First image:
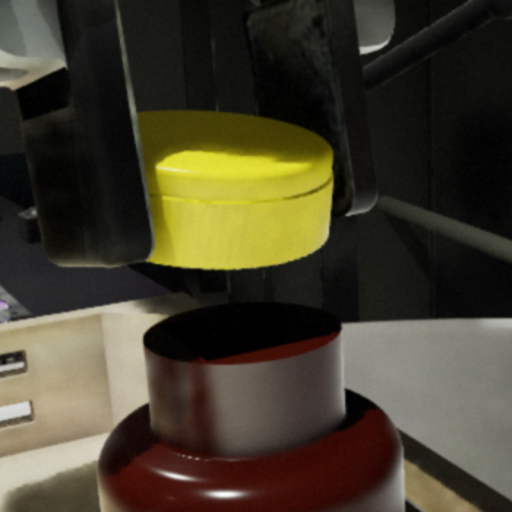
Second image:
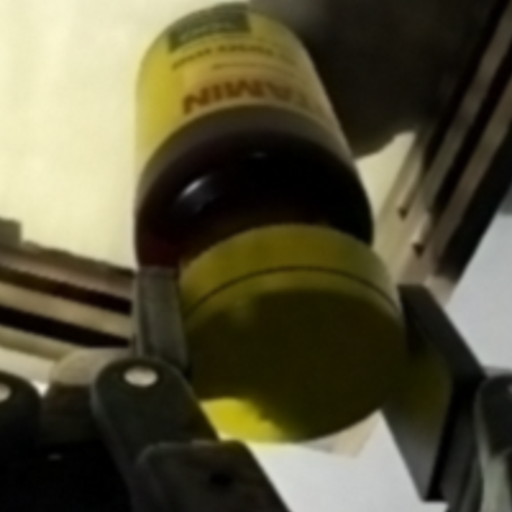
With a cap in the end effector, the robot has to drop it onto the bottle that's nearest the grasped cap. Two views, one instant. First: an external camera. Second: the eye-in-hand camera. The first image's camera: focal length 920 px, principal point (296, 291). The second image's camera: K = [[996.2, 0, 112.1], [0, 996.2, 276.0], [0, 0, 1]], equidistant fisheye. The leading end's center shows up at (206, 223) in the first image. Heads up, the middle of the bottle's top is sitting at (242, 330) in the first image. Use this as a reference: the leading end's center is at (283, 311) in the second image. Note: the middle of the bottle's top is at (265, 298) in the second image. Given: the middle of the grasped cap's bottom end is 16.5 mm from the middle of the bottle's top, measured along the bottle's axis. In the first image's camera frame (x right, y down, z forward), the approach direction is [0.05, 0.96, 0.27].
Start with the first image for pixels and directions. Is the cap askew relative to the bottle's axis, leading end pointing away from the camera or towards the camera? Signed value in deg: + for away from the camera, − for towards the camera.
8

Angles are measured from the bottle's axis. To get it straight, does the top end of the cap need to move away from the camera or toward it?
Away

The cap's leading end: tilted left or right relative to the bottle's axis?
Left

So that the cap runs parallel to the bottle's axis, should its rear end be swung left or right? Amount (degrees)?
7° left

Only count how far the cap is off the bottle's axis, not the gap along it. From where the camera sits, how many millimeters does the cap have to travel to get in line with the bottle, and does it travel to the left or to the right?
5 mm, to the right

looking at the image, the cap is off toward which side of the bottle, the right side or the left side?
the left side

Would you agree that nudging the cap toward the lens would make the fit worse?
No

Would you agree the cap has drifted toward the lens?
No

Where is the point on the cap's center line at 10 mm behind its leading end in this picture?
(208, 164)

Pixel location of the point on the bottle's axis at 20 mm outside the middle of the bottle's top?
(234, 208)

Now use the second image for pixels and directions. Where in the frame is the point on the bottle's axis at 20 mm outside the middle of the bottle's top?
(276, 361)

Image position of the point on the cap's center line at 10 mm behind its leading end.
(288, 354)

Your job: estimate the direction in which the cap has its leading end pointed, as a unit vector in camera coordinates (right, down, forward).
[0.03, -0.69, 0.73]

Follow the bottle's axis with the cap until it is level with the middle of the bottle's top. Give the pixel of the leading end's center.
(272, 261)

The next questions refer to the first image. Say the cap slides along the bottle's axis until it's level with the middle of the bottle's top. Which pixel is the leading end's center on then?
(213, 319)
